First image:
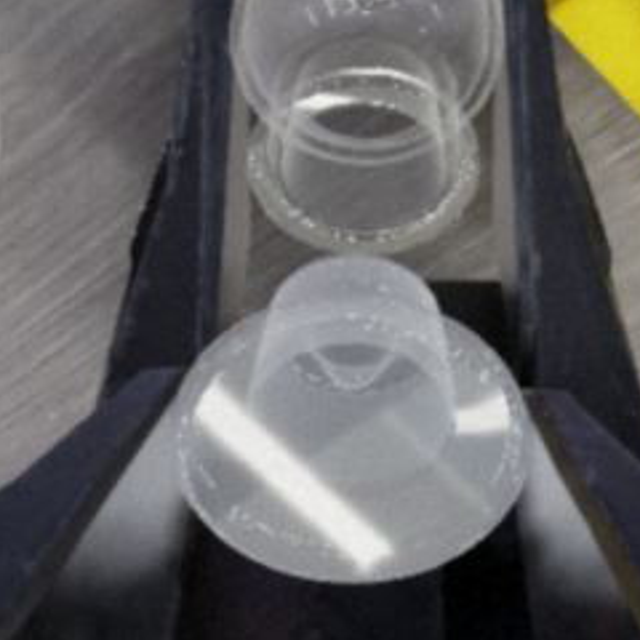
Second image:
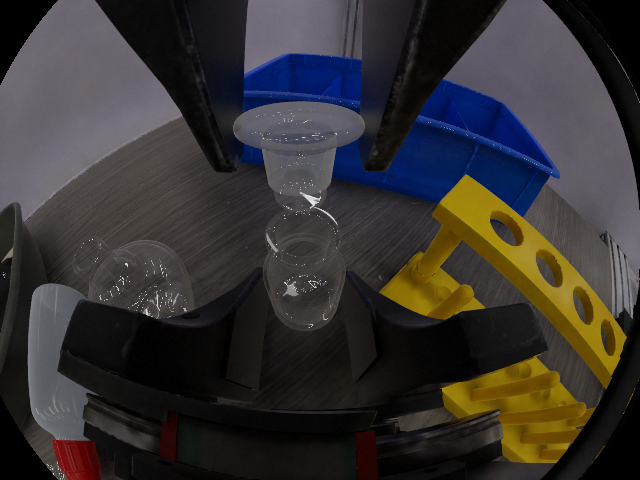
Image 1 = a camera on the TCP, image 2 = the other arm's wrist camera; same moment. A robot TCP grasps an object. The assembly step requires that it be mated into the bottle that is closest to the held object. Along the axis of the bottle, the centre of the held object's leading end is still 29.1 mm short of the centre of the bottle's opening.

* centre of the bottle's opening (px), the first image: (363, 174)
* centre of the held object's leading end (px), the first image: (354, 325)
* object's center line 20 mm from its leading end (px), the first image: (350, 442)
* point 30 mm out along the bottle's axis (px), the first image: (360, 334)
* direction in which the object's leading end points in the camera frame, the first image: [0.01, -0.43, 0.90]
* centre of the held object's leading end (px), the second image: (299, 178)
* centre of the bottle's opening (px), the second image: (302, 232)
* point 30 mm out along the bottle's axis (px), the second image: (301, 177)
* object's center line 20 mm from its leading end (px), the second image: (298, 122)
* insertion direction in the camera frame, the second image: [-0.04, 0.59, 0.81]
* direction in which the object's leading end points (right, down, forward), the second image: [-0.03, 0.71, 0.70]
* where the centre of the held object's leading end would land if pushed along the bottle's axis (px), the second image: (301, 231)
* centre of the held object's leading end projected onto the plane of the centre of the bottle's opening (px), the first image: (358, 171)

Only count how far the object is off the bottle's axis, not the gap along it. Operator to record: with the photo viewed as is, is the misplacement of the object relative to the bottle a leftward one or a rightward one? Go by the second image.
Leftward

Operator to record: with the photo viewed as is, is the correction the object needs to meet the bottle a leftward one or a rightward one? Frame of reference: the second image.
Rightward

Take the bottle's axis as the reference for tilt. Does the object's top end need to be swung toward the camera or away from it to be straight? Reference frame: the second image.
The top end needs to be swung toward the camera.
